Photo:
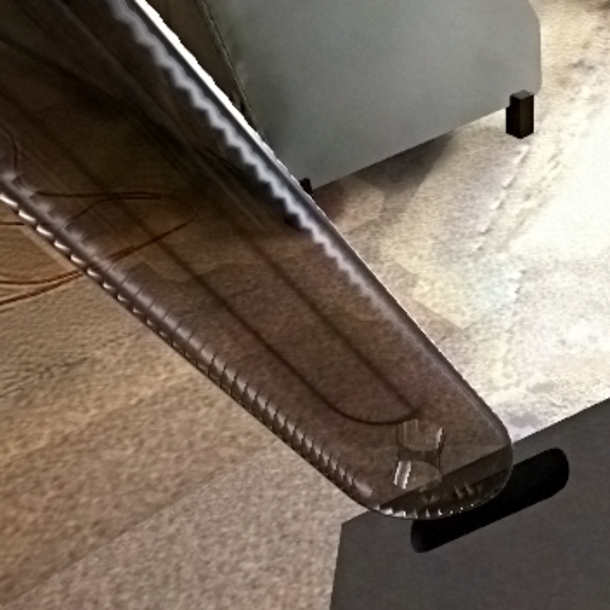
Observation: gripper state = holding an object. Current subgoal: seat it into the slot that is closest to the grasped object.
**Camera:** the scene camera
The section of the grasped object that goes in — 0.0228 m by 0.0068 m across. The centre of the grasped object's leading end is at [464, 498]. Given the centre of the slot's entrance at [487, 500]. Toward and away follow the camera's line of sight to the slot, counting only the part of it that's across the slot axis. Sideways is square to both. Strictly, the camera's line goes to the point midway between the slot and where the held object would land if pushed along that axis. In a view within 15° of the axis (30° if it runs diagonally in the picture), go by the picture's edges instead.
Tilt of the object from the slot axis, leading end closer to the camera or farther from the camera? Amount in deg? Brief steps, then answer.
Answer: If it were straight, the object would be seen about 53° from end-on
It's seen about 48° from end-on
Its back end leans 53 - 48 = 5° closer to the camera, so its leading end points farther from the camera
So: Farther, 5°
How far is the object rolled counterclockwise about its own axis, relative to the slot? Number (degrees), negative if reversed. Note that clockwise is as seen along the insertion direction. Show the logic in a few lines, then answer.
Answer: Across its leading end, its midline runs from [422, 512] to [509, 485]
Matched to the slot, that would run from [421, 518] to [508, 478]
So it's rolled about 9° clockwise
So: -9
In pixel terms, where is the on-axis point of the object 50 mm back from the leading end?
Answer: [144, 179]
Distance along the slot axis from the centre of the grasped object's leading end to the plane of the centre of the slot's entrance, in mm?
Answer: 3.1 mm
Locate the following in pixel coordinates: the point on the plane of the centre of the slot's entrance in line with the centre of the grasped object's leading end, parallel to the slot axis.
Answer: [476, 512]
